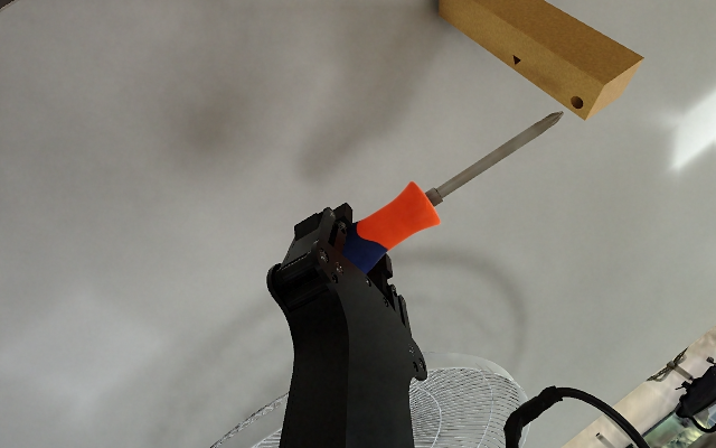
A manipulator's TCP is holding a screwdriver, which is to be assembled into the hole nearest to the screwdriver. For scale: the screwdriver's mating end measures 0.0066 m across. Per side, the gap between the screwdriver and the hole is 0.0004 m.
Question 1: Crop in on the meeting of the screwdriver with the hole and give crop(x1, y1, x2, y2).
crop(500, 70, 620, 190)
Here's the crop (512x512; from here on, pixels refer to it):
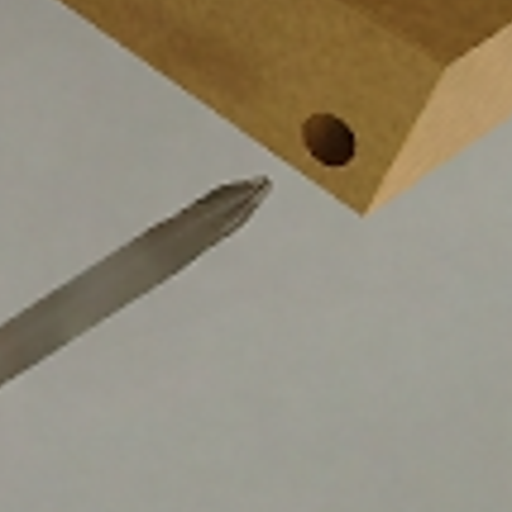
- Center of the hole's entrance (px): (328, 139)
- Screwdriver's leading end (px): (268, 182)
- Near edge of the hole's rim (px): (348, 126)
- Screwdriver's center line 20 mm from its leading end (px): (119, 278)
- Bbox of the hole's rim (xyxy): [302, 112, 355, 167]
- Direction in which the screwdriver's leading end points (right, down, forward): [0.81, -0.55, -0.19]
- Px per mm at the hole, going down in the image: 8.1
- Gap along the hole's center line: 1.00 cm
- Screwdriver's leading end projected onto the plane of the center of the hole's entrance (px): (332, 138)
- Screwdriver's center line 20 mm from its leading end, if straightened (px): (139, 270)

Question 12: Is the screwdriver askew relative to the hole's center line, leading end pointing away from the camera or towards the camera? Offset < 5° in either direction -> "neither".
Towards

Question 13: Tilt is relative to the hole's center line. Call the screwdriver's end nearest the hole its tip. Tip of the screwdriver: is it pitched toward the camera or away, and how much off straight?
Toward, 16°
